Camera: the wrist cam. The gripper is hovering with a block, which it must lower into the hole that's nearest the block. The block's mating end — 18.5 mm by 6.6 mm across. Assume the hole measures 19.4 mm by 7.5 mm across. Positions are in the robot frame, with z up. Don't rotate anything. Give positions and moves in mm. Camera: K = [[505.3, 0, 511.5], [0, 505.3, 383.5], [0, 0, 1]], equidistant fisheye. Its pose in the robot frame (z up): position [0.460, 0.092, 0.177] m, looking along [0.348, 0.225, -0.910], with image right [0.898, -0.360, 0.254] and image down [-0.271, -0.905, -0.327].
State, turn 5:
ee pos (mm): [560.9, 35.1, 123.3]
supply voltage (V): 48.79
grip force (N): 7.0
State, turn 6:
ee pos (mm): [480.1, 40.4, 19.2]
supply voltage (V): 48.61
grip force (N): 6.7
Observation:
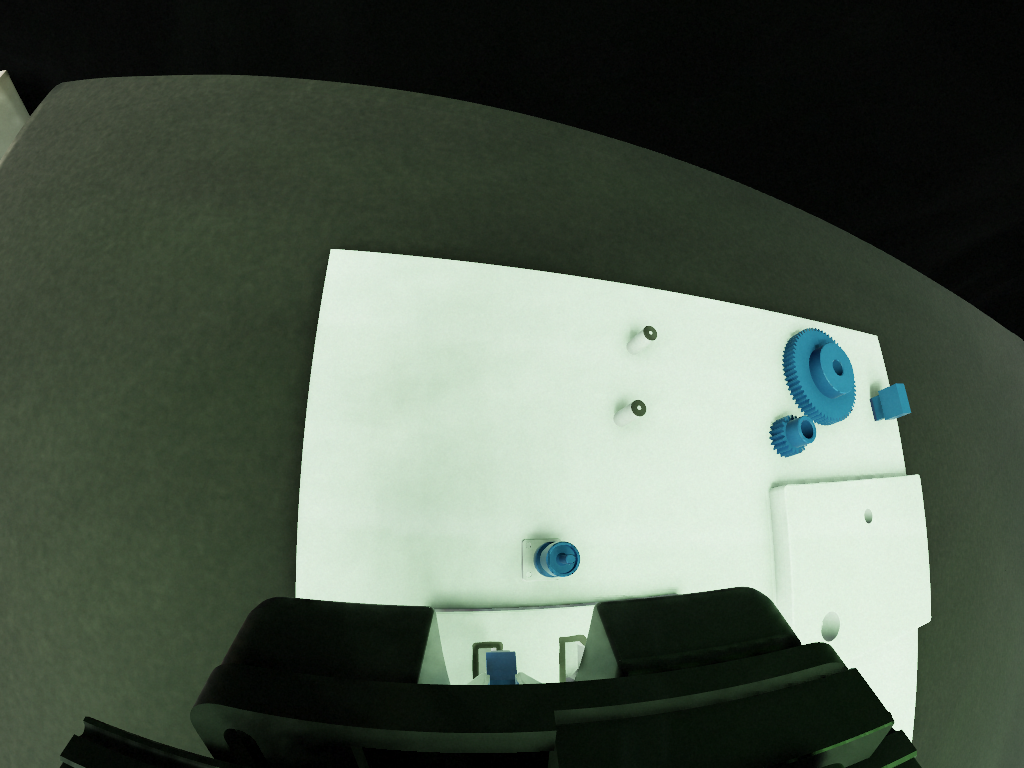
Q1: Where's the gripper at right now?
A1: [480.1, 40.4, 19.2]
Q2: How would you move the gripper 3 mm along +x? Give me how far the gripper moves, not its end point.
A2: [3.0, 0.0, 0.0]
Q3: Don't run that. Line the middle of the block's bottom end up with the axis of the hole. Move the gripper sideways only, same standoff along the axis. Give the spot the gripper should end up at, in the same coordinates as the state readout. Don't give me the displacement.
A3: [479.2, 36.6, 19.2]
